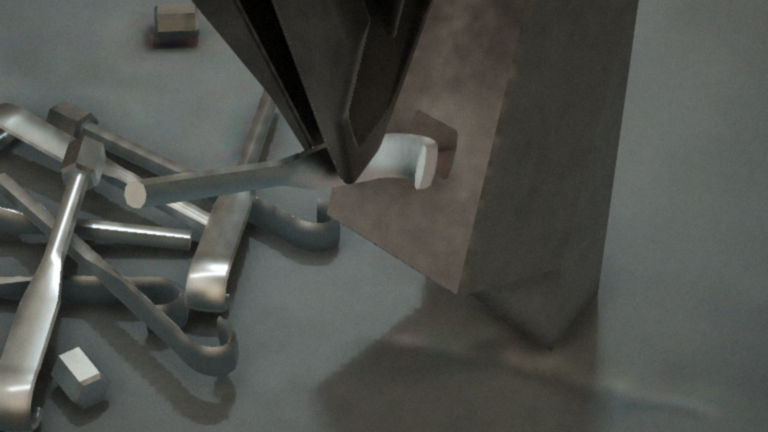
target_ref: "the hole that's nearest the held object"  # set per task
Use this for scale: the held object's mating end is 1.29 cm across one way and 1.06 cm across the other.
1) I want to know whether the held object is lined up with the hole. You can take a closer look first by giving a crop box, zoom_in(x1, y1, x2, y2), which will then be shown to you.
zoom_in(200, 40, 500, 340)
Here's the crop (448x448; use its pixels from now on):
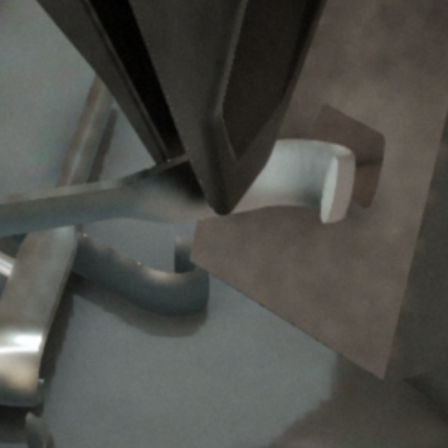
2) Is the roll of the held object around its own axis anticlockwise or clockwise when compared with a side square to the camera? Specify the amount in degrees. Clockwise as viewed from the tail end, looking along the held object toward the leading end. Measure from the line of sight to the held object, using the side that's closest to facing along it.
Clockwise, 22°
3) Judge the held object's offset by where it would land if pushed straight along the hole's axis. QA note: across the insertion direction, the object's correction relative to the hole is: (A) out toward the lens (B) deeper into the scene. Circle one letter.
A
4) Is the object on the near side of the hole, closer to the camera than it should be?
No
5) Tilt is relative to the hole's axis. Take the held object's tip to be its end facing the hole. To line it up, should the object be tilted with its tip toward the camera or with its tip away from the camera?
Tilt it 14° with its tip toward the camera.
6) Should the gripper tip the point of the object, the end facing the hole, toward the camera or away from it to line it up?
Toward the camera
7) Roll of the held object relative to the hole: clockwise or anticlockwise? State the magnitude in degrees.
Anticlockwise, 8°
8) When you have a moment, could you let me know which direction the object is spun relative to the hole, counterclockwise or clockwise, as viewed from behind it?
Counterclockwise
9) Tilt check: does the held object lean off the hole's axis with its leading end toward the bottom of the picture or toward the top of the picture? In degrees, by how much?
Down, 1°
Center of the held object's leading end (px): (335, 177)
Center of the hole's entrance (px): (345, 156)
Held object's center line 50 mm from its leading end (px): (154, 205)
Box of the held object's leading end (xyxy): [313, 142, 357, 212]
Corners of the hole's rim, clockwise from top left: (320, 100), (388, 137), (371, 212), (304, 173)
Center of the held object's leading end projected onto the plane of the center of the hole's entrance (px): (338, 176)
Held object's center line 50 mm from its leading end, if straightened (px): (96, 226)
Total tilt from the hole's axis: 14°
